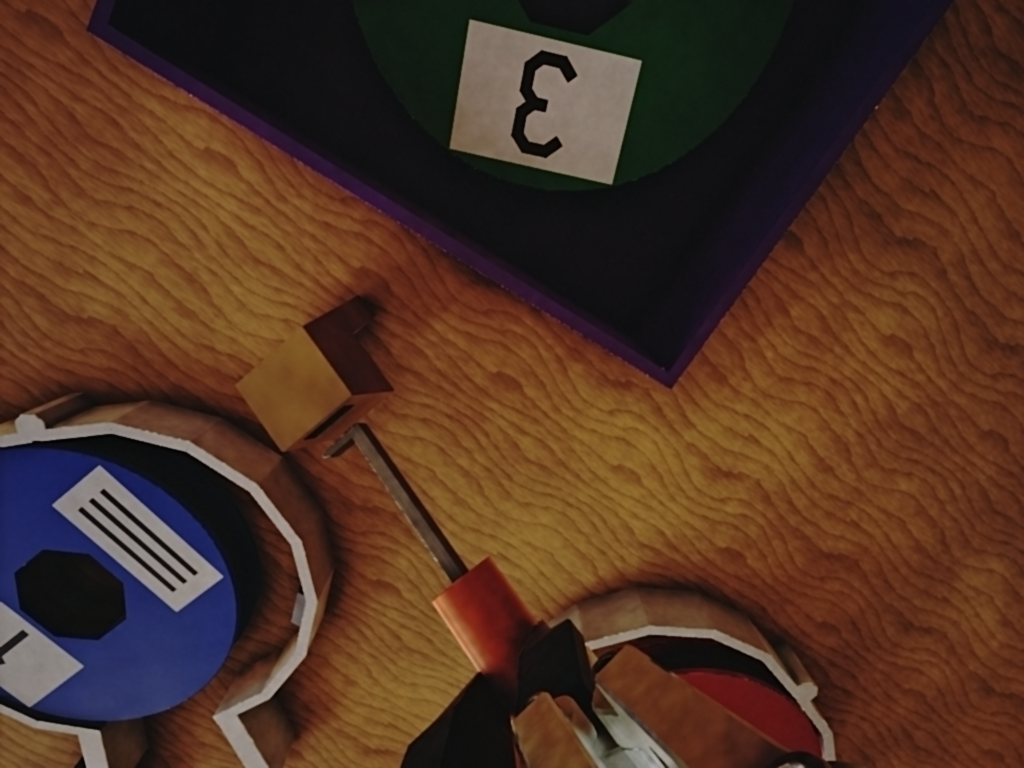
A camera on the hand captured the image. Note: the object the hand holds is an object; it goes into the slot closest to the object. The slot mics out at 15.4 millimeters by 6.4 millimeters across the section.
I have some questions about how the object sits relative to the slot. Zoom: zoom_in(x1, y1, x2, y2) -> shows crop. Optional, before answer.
zoom_in(270, 380, 490, 600)
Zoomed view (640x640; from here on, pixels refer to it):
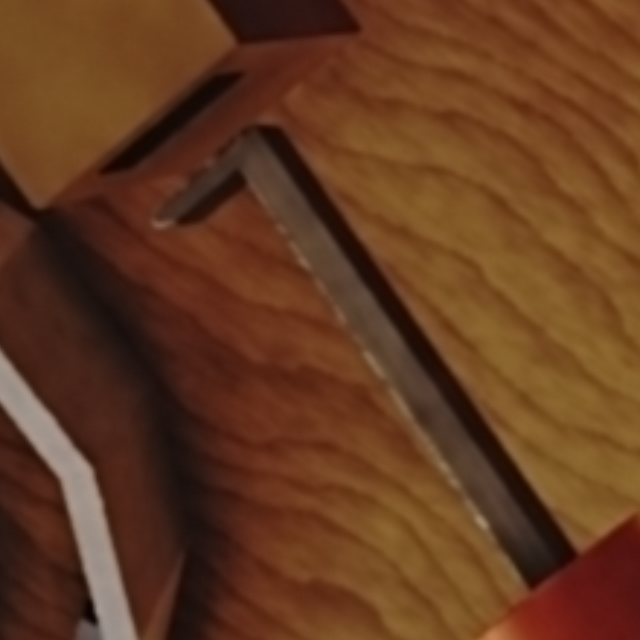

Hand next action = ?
Tilt the object's back end 8 degrees away from the camera, pivoting on its leading end. Turn it 3 degrees counterclockwise, as seen from its back end. Move the object 0.06 cm left and 0.28 cm towards the camera. Then slide it straight in.

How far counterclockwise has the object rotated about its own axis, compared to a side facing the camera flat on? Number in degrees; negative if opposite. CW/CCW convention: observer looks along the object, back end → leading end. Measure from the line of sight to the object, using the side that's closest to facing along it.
23
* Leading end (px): (214, 169)
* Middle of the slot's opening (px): (172, 122)
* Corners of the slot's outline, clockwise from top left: (95, 175), (215, 76), (247, 71), (131, 167)
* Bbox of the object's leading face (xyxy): [146, 121, 280, 214]
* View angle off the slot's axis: 77 degrees
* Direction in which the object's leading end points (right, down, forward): [-0.61, -0.76, 0.23]
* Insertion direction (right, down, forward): [-0.60, -0.79, 0.09]
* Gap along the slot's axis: 0.54 cm
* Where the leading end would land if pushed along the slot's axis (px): (181, 124)
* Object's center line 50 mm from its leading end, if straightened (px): (522, 596)
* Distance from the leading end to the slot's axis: 0.28 cm
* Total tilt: 8 degrees
